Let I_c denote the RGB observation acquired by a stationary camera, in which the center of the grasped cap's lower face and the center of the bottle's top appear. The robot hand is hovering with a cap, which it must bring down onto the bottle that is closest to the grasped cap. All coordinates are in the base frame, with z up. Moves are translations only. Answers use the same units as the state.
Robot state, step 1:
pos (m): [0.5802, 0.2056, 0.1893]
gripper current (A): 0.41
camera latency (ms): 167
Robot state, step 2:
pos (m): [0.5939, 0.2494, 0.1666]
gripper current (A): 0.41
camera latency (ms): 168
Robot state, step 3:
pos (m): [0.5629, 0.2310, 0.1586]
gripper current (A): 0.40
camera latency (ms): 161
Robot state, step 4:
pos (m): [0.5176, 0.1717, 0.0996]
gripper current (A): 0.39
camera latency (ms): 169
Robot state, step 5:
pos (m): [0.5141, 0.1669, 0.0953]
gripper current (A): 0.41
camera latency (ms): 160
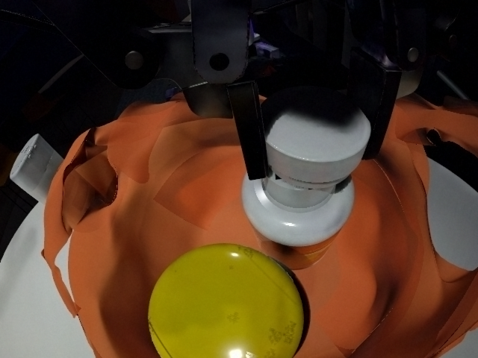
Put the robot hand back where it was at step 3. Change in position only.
[0.0488, 0.0641, 0.0633]
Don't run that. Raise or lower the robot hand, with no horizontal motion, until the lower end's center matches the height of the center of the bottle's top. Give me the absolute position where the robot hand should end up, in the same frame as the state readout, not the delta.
[0.5141, 0.1669, 0.0936]
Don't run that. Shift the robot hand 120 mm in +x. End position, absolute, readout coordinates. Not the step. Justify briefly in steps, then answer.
Now at [0.5141, 0.1669, 0.0953]
Move by [0.1200, 0.0000, 0.0000]
x: 0.5141 + 0.1200 = 0.6341
y: 0.1669 + 0.0000 = 0.1669
z: 0.0953 + 0.0000 = 0.0953
Final answer: [0.6341, 0.1669, 0.0953]
